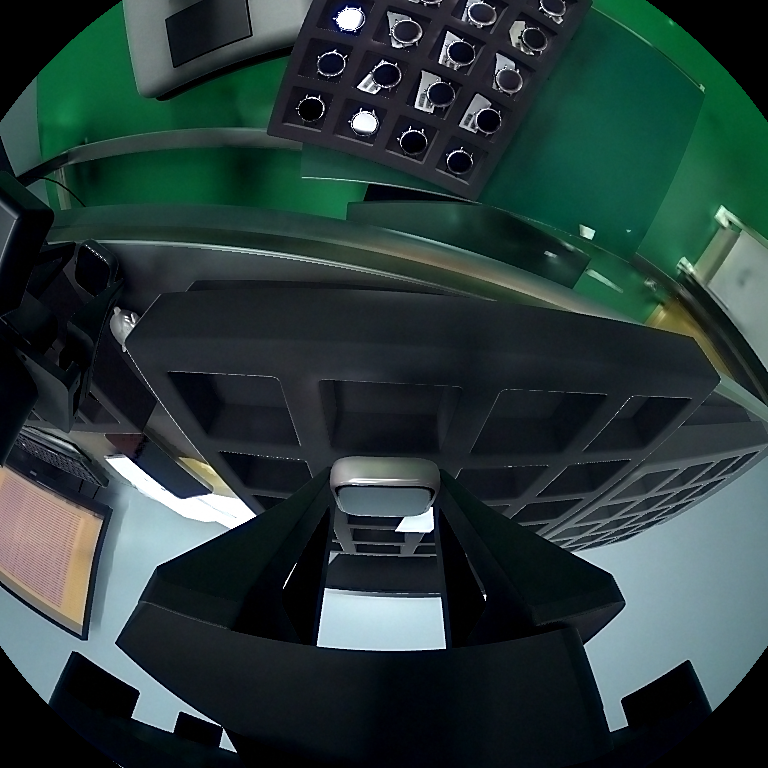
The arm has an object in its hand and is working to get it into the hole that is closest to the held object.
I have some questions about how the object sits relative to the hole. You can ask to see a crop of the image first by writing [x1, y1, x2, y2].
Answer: [200, 240, 550, 590]
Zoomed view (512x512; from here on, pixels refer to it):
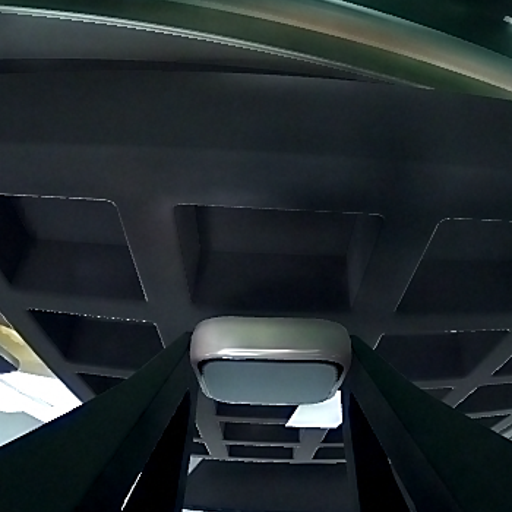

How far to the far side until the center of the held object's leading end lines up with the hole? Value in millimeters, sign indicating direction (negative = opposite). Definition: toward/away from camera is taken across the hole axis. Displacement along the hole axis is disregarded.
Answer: 15

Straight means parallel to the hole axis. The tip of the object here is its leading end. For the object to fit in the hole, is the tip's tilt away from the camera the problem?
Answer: No
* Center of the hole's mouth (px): [274, 269]
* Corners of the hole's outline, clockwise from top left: [170, 204], [388, 215], [351, 315], [190, 307]
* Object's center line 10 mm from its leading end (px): [269, 381]
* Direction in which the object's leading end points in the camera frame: [0.02, -0.79, 0.61]
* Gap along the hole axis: 33 mm
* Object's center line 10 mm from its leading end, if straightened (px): [269, 380]
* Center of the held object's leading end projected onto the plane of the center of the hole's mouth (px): [273, 241]
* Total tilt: 4°
